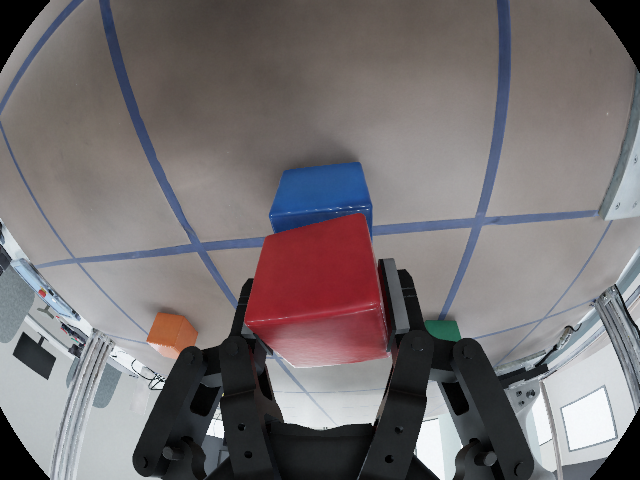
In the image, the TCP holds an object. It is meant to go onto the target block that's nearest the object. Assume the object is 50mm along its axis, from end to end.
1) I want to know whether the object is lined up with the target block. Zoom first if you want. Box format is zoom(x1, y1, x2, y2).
zoom(180, 180, 400, 400)
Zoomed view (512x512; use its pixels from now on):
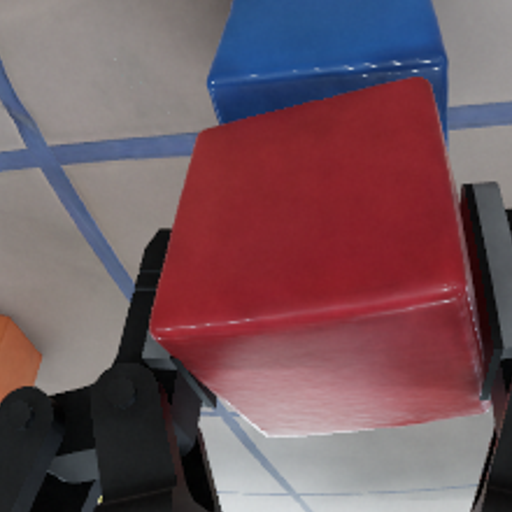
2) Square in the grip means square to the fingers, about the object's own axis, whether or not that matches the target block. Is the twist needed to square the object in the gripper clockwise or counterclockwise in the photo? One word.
clockwise
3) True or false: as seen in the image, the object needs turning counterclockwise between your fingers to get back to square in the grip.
False
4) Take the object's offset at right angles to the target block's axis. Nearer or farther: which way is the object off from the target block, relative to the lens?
Farther
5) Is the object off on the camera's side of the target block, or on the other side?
the other side
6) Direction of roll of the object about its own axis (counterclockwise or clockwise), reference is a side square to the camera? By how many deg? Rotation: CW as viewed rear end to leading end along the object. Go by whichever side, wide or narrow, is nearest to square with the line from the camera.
counterclockwise, 17°
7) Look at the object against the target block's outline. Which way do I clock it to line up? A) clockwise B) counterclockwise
A
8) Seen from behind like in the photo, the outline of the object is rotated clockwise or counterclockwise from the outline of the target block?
counterclockwise
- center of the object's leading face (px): (341, 180)
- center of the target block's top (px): (338, 160)
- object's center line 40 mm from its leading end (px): (340, 339)
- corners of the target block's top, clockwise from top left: (203, 82), (448, 58), (447, 222), (255, 236)
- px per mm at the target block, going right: 4.5
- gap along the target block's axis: 2 mm
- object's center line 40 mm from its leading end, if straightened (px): (339, 339)
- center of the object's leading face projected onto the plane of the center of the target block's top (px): (341, 173)
